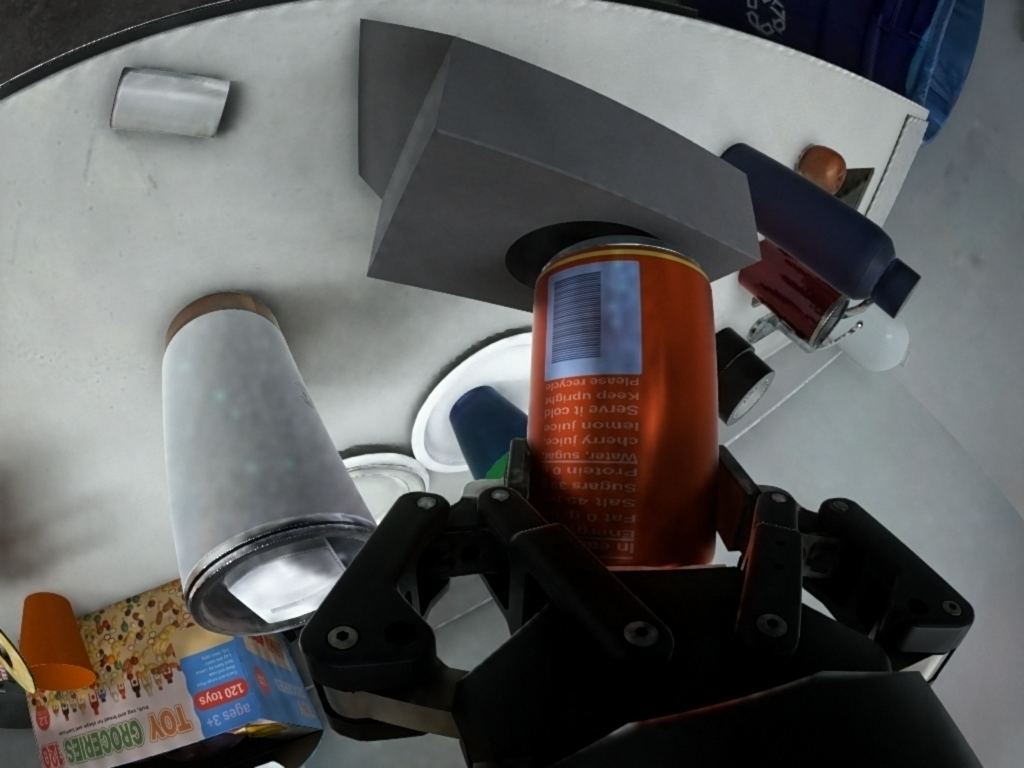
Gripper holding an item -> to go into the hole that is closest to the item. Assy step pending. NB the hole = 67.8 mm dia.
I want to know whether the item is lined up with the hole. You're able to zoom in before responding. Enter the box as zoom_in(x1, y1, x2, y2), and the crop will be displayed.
zoom_in(390, 140, 900, 650)
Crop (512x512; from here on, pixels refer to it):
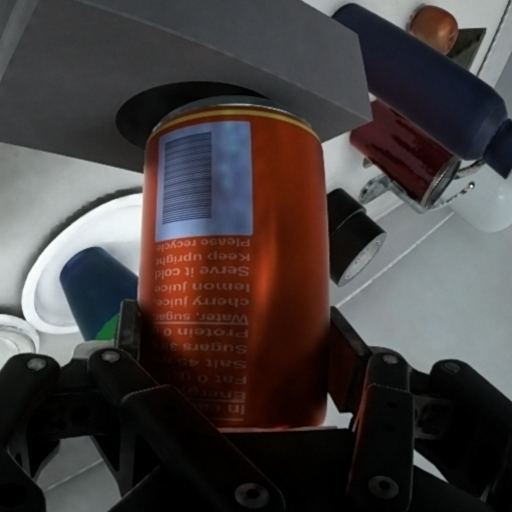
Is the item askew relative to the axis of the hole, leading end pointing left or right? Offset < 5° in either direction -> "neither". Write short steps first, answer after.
Leading end at (233, 128)
50 mm back along its center line: (233, 259)
If it were straight, that would be at (233, 259)
The difference has a component of 0.5 px left
At about 2.86 px/mm, that's 0.5 / 2.86 = 0.2 mm
Its rear end leans asin(0.2 / 50) = 0° that way
Answer: neither
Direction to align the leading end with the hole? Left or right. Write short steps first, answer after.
Leading end at (233, 128), hole at (200, 126)
Gap along the axis ≈ 4.9 mm
Pushed straight in, it lands at (233, 117)
Its miss has a component of 33.0 px right
Scale that way ≈ 2.56 px/mm
Offset = 33.0 / 2.56 = 12.9 mm
Answer: left
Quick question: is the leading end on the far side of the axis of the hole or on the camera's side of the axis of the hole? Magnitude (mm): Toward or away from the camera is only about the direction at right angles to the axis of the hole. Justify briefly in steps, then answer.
Leading end at (233, 128), hole at (200, 126)
Gap along the axis ≈ 4.9 mm
Pushed straight in, it lands at (233, 117)
Its miss has a component of 9.2 px towards the camera
Scale that way ≈ 1.18 px/mm
Offset = 9.2 / 1.18 = 7.8 mm
Answer: 7.8 mm to the camera's side
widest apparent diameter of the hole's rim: 170 px
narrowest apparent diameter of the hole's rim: 78 px
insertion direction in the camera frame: [0.06, -0.97, 0.22]
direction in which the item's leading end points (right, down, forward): [0.07, -0.98, 0.21]
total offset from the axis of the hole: 15.0 mm
